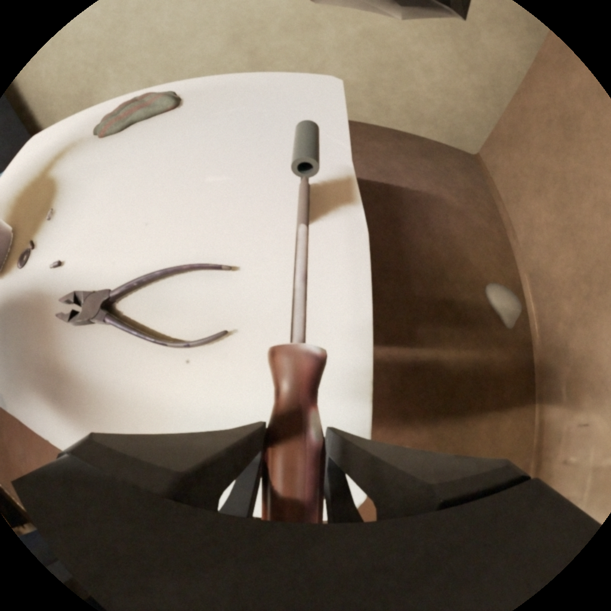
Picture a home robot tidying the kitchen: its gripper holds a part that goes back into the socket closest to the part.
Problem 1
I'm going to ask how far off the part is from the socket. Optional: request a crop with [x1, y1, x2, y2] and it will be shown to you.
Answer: [240, 130, 340, 230]
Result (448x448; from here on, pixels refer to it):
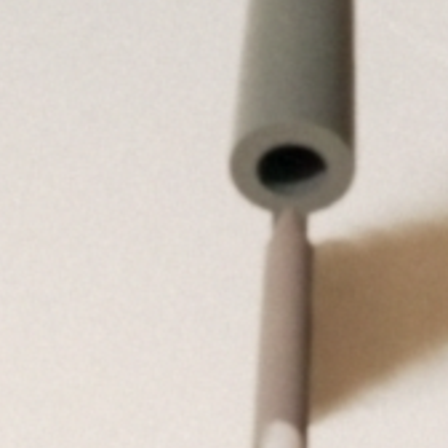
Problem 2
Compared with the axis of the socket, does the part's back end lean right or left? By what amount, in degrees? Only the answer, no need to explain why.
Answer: 0°
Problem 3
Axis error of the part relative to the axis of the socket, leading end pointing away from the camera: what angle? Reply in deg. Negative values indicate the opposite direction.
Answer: +2
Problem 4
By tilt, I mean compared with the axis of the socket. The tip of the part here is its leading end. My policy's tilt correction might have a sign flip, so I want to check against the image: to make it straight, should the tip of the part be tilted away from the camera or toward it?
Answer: The tip should be tilted toward the camera.
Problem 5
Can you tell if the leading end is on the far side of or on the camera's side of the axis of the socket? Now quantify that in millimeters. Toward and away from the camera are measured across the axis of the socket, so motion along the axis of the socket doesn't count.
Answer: camera's side, 3.7 mm
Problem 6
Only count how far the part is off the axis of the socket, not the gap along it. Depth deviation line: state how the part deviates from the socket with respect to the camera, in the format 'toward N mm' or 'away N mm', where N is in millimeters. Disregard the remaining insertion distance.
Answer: toward 3.7 mm
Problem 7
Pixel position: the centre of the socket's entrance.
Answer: [292, 170]
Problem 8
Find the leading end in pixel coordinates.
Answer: [290, 211]
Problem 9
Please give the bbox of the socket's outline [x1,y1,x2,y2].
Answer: [255, 143, 328, 197]
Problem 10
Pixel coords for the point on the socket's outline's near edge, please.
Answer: [293, 143]
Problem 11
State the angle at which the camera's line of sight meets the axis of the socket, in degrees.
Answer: 40°
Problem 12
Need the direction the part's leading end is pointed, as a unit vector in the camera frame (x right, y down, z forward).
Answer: [0.03, -0.93, 0.36]
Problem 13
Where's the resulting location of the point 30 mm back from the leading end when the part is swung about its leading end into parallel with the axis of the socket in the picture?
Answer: [282, 383]
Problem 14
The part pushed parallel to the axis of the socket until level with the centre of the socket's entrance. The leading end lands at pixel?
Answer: [294, 150]
